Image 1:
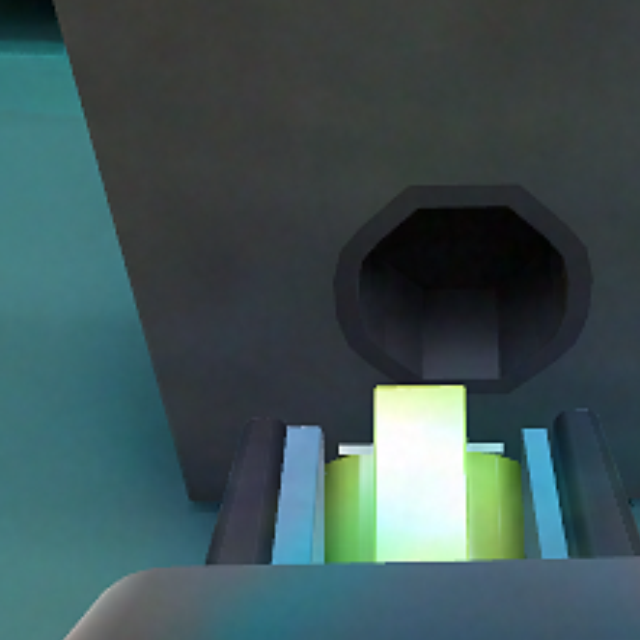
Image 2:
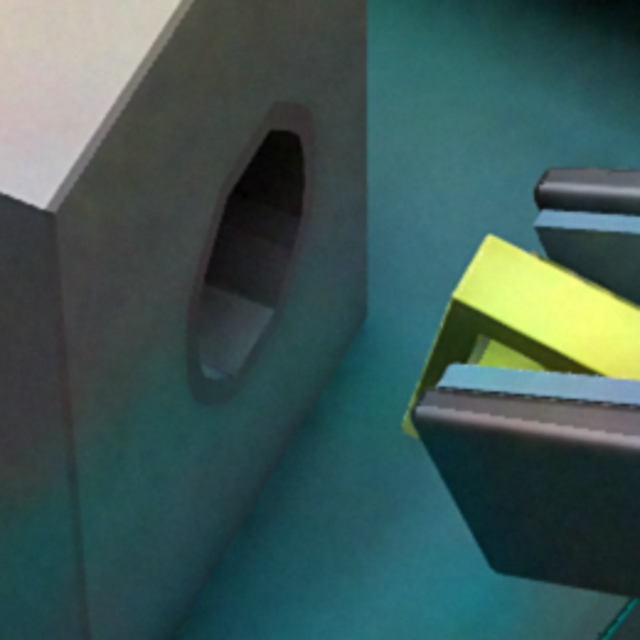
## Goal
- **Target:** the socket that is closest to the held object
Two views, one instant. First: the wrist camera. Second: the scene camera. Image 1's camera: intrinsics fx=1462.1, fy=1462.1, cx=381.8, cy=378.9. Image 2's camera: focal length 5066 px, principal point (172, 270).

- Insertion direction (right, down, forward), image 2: [-0.89, -0.35, 0.29]
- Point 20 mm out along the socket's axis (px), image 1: (466, 455)
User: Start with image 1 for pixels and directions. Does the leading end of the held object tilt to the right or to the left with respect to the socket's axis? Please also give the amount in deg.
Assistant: 0°
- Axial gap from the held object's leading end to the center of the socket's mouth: 22.2 mm
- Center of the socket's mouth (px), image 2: (251, 255)
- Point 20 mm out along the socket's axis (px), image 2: (441, 329)
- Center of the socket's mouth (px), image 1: (462, 299)
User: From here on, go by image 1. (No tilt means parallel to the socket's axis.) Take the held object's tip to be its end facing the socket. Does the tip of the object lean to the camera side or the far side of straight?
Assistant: It leans to the camera side, by 12°.
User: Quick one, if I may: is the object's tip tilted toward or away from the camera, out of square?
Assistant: Toward
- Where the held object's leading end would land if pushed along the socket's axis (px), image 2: (229, 249)
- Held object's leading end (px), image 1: (421, 438)
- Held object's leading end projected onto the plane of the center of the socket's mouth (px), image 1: (420, 261)
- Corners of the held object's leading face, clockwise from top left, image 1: (373, 384), (465, 382), (461, 484), (384, 485)
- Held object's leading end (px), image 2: (442, 333)
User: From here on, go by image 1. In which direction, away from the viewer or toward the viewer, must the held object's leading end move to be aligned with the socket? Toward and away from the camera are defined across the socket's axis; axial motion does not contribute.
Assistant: Away
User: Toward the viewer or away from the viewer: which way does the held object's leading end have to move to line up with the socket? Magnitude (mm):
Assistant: Away, 6.3 mm
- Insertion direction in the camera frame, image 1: [0.01, -0.81, 0.59]
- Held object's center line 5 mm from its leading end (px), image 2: (490, 357)
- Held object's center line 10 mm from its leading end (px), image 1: (422, 538)
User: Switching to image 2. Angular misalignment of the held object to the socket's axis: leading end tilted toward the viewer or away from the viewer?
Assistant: Toward
